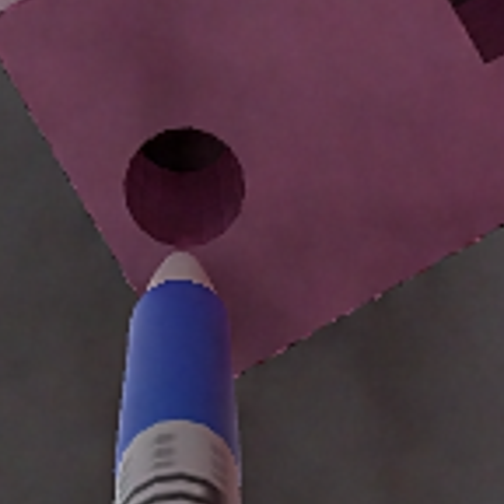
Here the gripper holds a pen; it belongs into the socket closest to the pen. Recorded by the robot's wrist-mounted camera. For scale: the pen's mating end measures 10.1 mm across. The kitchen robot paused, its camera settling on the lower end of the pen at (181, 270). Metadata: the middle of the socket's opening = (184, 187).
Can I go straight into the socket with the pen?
No. Shift the pen 0.0087 m up in the image. Then guide it straight in.
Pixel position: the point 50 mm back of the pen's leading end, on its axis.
(178, 429)
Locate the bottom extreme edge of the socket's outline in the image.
(184, 248)
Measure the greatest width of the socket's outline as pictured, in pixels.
123 px
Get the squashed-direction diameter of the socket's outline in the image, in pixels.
118 px
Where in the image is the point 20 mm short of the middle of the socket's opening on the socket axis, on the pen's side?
(185, 232)
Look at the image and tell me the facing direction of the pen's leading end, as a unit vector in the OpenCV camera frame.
[0.00, -0.06, 1.00]
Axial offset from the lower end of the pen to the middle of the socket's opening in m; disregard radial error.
Can't tell exactly from nearly end-on: roughly 0.0000 to 0.0160 m. A side view would help.
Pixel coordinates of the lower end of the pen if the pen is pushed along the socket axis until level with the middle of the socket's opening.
(180, 262)
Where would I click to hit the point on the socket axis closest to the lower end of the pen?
(184, 193)
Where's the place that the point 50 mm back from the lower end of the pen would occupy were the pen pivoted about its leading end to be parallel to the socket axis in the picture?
(182, 431)
